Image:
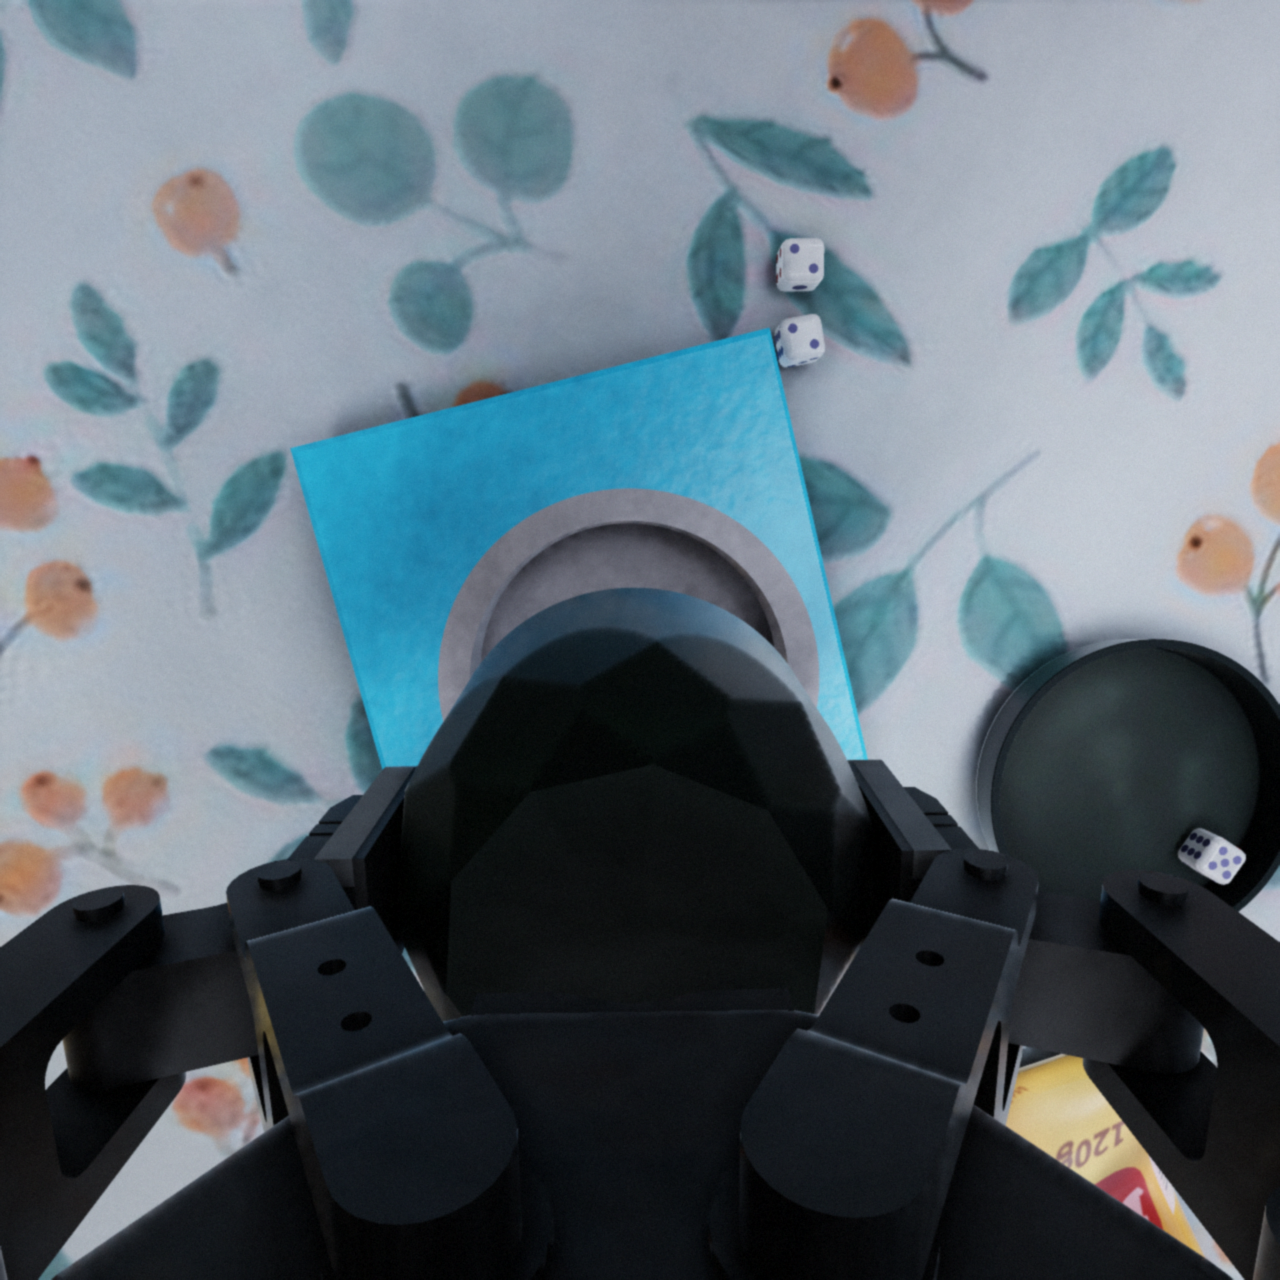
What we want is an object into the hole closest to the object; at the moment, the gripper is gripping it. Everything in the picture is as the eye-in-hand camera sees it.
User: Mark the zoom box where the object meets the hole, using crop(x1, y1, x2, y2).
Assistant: crop(240, 430, 930, 1120)
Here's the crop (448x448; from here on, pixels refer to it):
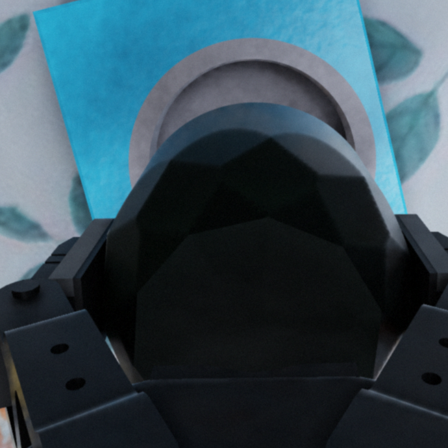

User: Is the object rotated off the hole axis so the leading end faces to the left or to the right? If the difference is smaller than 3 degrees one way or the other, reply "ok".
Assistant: ok

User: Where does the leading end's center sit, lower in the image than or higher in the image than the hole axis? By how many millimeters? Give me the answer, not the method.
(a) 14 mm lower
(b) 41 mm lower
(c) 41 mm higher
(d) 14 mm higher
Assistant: a

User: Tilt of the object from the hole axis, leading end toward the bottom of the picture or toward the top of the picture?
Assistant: up

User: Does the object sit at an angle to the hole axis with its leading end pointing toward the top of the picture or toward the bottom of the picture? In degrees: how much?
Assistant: 4.9 degrees up

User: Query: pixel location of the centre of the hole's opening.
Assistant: [253, 163]

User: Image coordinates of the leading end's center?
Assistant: [255, 223]

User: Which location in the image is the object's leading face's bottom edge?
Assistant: [255, 335]

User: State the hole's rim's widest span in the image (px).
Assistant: 207

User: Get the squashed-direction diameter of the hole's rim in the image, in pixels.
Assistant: 203

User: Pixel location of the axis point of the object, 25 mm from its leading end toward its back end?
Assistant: [256, 254]

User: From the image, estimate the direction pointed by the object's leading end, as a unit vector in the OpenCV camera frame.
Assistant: [-0.01, -0.18, 0.98]

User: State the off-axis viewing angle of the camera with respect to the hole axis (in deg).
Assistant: 8.3

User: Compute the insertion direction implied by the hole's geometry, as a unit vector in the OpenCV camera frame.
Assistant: [-0.02, -0.10, 0.99]

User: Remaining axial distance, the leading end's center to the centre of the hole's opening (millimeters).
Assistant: Hard to tell from nearly end-on: about 26 to 48 mm. A side view would settle it.

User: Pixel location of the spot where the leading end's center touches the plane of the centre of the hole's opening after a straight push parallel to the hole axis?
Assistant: [254, 199]

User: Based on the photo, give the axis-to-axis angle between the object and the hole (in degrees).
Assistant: 5.0
